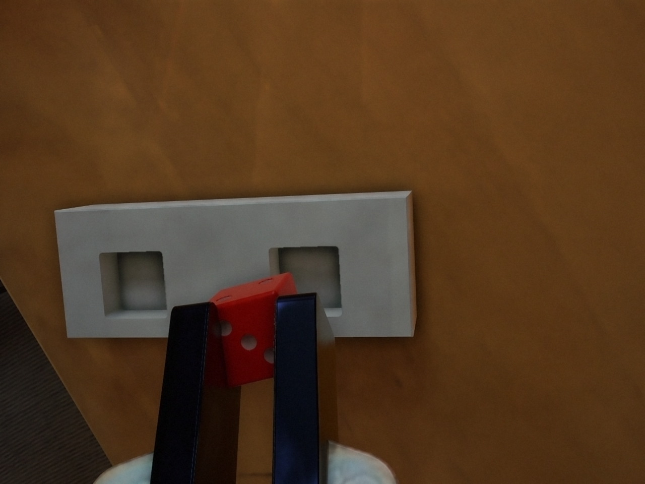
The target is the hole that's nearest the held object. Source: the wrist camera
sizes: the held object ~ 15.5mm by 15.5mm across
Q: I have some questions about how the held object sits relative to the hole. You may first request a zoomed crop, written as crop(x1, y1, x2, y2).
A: crop(240, 200, 420, 380)
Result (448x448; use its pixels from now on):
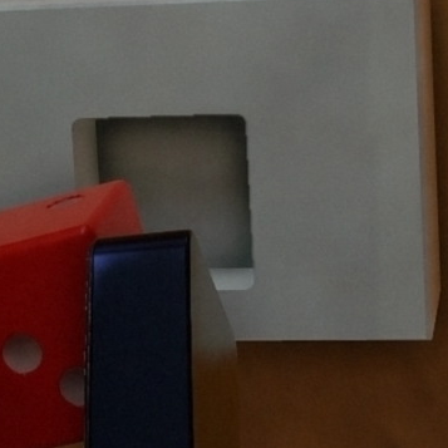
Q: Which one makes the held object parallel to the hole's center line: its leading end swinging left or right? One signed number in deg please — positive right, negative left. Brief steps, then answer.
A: Leading end at (65, 290)
10 mm back along its center line: (36, 328)
If it were straight, that would be at (30, 322)
The difference has a component of 6.4 px right
At about 12.99 px/mm, that's 6.4 / 12.99 = 0.5 mm
Its rear end leans asin(0.5 / 10) = 3° that way, so its leading end points left
So: 3
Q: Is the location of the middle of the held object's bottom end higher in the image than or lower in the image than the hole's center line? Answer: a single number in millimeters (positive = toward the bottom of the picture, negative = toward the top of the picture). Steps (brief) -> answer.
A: Leading end at (65, 290), hole at (162, 203)
Gap along the axis ≈ 29.1 mm
Pushed straight in, it lands at (143, 218)
Its miss has a component of 15.6 px toward the bottom of the picture
Scale that way ≈ 10.1 px/mm
Offset = 15.6 / 10.1 = 1.5 mm
So: 1.5
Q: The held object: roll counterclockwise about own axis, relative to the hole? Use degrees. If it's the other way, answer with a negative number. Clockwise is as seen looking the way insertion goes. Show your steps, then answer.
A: Across its leading end, its midline runs from (37, 199) to (93, 380)
Matched to the hole, that would run from (58, 196) to (72, 382)
So it's rolled about 13° counterclockwise
So: 13
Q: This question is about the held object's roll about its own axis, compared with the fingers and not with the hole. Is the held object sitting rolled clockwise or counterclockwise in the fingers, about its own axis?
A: Counterclockwise
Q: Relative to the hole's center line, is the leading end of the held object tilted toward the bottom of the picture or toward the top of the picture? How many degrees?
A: Up, 3°
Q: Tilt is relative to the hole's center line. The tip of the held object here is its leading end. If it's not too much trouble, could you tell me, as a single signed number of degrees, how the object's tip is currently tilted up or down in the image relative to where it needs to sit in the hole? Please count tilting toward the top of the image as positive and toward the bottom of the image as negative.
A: +3°
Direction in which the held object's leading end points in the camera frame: [0.13, -0.18, 0.98]
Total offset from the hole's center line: 2.4 mm
